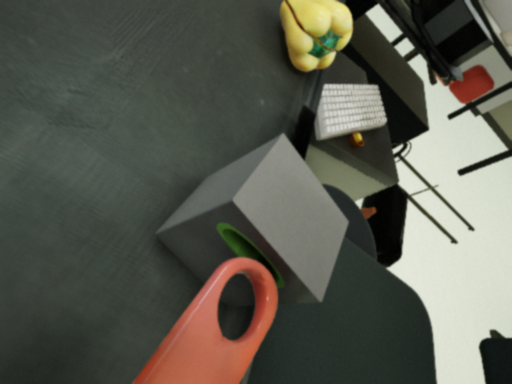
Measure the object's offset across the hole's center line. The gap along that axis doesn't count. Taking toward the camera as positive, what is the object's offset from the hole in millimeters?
2.3 mm
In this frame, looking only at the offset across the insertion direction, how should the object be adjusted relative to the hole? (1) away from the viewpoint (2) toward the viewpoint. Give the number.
1
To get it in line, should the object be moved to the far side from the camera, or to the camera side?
To the far side from the camera, 2.3 mm.
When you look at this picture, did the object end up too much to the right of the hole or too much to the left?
right
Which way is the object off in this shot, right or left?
It's off to the right.
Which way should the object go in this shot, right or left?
It should go left.
